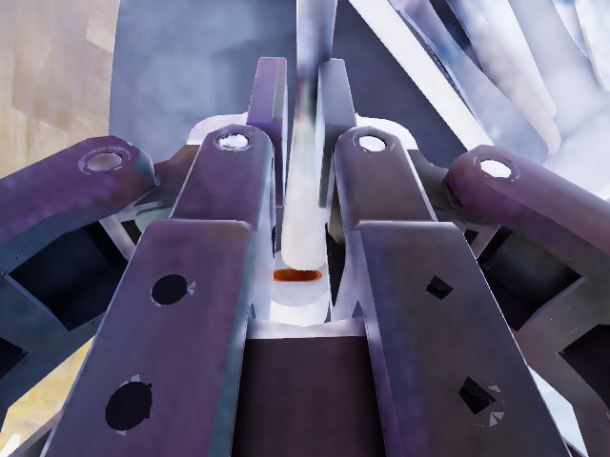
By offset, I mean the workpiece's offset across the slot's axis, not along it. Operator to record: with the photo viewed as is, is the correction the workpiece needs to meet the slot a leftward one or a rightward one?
Leftward
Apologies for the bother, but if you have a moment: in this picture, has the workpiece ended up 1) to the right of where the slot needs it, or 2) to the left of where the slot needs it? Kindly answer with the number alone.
1
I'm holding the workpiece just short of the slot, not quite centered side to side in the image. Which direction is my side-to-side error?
Rightward.
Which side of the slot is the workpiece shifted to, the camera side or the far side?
The camera side, 5 mm.
